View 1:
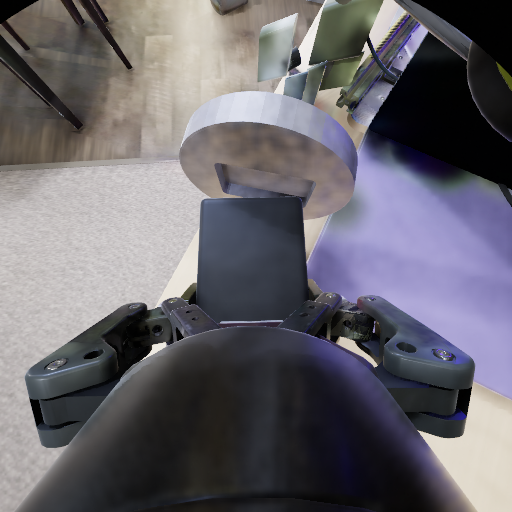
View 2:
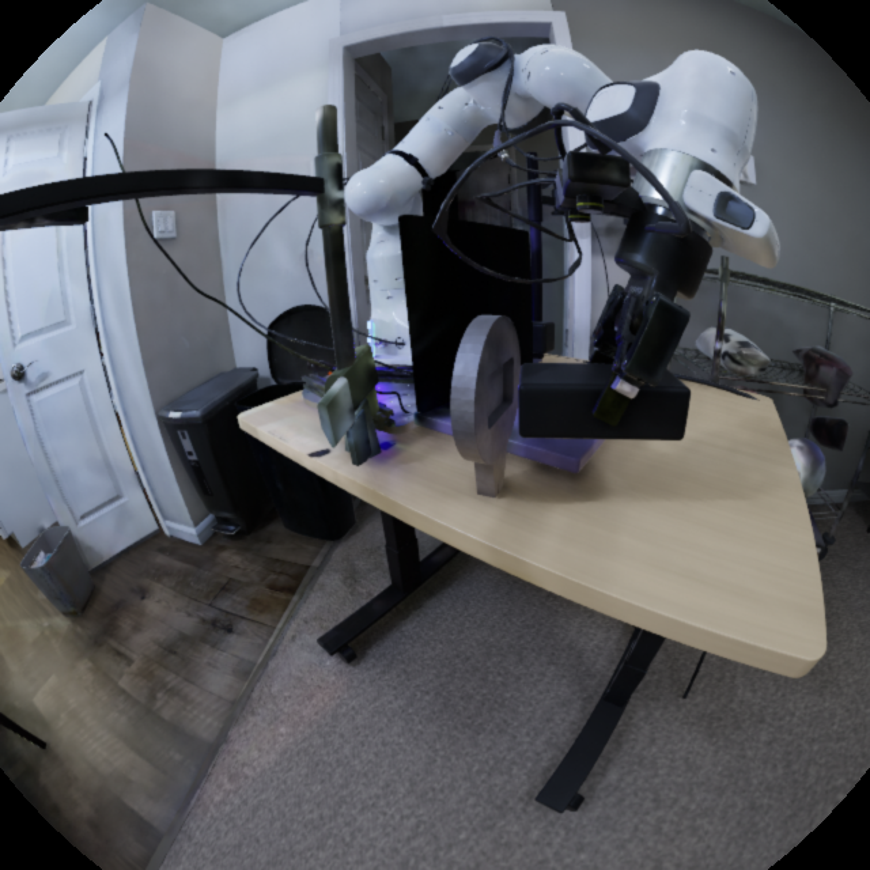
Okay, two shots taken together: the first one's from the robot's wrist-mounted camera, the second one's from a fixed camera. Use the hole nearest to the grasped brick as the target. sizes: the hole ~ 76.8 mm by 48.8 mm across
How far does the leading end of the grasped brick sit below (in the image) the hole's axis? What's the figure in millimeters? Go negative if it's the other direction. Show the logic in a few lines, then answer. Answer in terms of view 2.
Leading end at [520, 397], hole at [502, 390]
Gap along the axis ≈ 18.8 mm
Pushed straight in, it lands at [500, 395]
Its miss has a component of 4.7 px toward the bottom of the picture
Scale that way ≈ 1.09 px/mm
Offset = 4.7 / 1.09 = 4.3 mm
Final answer: 4.3
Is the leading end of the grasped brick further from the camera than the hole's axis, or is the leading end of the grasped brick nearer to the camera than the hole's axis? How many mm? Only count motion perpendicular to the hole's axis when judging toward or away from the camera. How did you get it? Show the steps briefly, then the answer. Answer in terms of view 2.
View 2: leading end at [520, 397], hole at [502, 390]
View 1: leading end at [251, 208], hole at [264, 188]
Let g be the gap along the axis, d the offset away from view 2's camera, and s the offset downward in view 2
s ≈ 4.3 mm
In view 2 it looks 16.6 mm out along the axis: 0.96 g + 0.29 d = 16.6
In view 1 it looks -5.9 mm across the axis (right is positive): 0.97 d - 0.26 s = -5.9
Solving: g = 18.8 mm, d = -4.9 mm
Final answer: 4.9 mm nearer
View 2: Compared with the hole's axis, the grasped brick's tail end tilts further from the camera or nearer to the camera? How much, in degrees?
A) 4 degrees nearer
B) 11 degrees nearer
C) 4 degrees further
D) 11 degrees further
D
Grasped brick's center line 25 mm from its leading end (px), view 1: [252, 238]
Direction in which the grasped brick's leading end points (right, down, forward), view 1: [-0.02, -0.97, 0.23]
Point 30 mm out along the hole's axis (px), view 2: [533, 394]
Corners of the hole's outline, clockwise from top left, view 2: [487, 376], [513, 355], [513, 402], [488, 431]
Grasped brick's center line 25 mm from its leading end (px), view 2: [547, 397]
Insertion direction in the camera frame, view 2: [-0.89, -0.15, 0.44]
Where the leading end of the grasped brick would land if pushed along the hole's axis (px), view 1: [256, 188]
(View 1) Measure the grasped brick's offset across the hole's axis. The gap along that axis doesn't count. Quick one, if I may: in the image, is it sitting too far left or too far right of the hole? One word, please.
left
